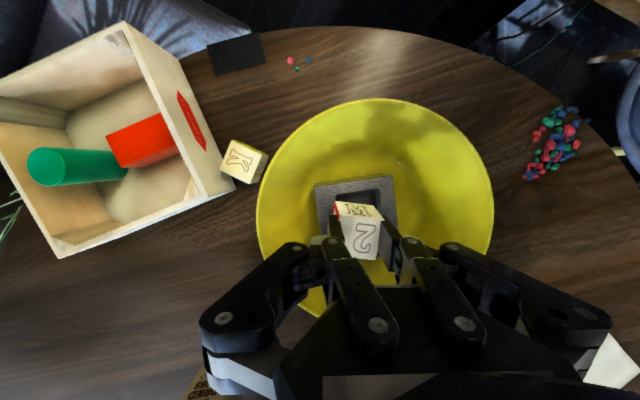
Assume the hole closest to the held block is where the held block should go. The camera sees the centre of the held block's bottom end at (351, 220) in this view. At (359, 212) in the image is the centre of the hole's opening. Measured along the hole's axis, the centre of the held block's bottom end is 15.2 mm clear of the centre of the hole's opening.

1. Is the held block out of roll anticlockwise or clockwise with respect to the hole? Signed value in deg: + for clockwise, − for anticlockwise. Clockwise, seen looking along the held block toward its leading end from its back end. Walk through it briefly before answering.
Across its leading end, its midline runs from (331, 218) to (370, 223)
Matched to the hole, that would run from (331, 224) to (371, 217)
So it's rolled about 16° clockwise
Final answer: 16

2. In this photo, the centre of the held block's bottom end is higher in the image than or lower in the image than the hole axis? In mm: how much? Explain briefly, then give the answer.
Leading end at (351, 220), hole at (359, 212)
Gap along the axis ≈ 15.2 mm
Pushed straight in, it lands at (348, 216)
Its miss has a component of 4.5 px toward the bottom of the picture
Scale that way ≈ 1.17 px/mm
Offset = 4.5 / 1.17 = 3.8 mm
Final answer: 3.8 mm lower

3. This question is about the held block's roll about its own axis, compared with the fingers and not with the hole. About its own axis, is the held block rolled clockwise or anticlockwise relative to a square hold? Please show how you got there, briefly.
Across its leading end, its midline runs from (331, 218) to (370, 223)
Square in the fingers, that would run from (330, 220) to (371, 220)
So it's rolled about 7° clockwise
Final answer: Clockwise

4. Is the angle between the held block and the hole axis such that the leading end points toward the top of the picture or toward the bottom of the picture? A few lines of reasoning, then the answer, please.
Leading end at (351, 220)
30 mm back along its center line: (358, 237)
If it were straight, that would be at (356, 231)
The difference has a component of 5.9 px toward the bottom of the picture
At about 1.47 px/mm, that's 5.9 / 1.47 = 4.0 mm
Its back end leans asin(4.0 / 30) = 8° that way, so its leading end points toward the top of the picture
Final answer: Up

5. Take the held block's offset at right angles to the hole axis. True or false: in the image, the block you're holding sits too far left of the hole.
True

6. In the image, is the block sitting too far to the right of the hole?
No
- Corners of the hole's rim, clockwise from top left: (334, 194), (379, 188), (384, 229), (340, 235)
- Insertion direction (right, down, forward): [0.01, -0.15, 0.99]
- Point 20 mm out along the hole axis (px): (363, 217)
